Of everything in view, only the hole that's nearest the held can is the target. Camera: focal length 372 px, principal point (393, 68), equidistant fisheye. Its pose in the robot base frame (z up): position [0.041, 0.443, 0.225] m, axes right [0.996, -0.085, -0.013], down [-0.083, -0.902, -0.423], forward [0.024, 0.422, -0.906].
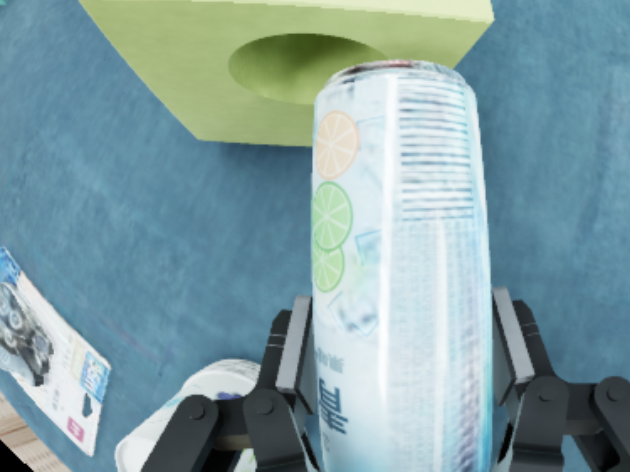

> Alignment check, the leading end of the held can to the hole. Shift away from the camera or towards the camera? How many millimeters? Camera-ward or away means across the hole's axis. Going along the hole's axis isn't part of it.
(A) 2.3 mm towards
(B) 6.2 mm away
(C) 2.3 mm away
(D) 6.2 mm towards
D
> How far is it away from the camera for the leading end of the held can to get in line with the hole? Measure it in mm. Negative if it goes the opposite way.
-6.2
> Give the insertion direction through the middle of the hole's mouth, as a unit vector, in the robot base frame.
[0.04, 1.00, 0.00]
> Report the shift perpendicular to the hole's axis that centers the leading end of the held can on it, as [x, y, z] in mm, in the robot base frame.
[-28.0, 1.0, 9.2]
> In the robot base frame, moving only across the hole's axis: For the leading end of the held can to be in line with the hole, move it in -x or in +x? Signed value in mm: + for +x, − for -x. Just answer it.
-28.0
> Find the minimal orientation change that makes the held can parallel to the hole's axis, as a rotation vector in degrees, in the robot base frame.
[0, 0, 1]
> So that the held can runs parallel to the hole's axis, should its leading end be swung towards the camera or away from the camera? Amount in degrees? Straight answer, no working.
1° away
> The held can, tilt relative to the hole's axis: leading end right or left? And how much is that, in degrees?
1° right
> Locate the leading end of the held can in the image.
(394, 89)
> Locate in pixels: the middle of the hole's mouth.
(311, 76)
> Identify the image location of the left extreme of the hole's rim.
(231, 76)
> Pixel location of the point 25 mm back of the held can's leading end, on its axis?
(397, 159)
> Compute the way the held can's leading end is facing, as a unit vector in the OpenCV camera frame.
[-0.03, -0.91, 0.42]
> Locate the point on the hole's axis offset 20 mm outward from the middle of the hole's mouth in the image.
(309, 133)
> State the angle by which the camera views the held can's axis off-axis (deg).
69
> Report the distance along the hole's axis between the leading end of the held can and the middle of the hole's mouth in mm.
2.5 mm
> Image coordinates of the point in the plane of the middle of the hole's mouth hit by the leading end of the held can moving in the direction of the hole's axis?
(394, 83)
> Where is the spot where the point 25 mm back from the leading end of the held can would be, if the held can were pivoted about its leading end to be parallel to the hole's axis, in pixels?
(398, 159)
